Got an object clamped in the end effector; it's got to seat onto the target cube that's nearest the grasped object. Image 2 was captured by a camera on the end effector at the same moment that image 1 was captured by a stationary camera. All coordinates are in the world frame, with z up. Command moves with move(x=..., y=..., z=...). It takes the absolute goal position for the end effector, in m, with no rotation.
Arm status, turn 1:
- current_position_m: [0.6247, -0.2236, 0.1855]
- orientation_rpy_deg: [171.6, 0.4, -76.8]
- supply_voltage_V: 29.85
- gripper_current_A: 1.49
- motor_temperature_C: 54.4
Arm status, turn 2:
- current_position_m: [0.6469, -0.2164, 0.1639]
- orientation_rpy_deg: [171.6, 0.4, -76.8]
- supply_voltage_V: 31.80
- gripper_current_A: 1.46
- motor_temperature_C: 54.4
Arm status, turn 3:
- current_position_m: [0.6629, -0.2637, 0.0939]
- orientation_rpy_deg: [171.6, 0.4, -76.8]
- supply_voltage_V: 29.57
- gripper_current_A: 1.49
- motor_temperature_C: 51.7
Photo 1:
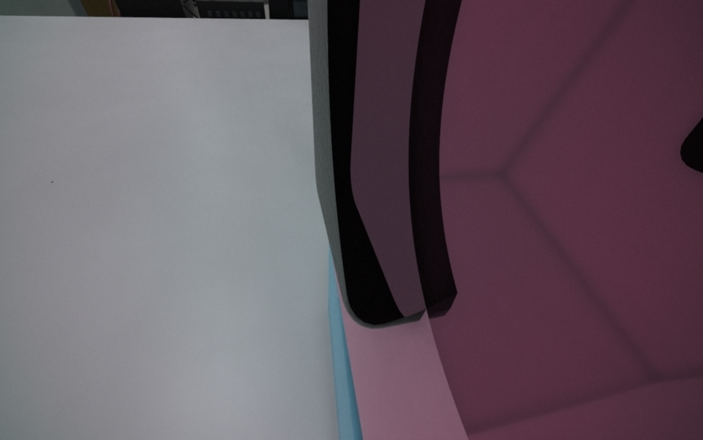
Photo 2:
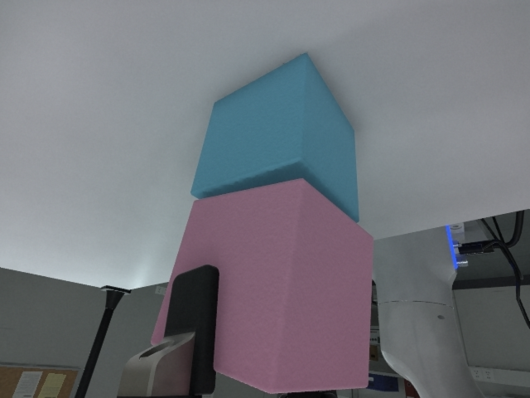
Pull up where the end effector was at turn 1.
[0.6247, -0.2236, 0.1855]
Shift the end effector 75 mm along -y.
move(x=0.6629, y=-0.3387, z=0.0939)
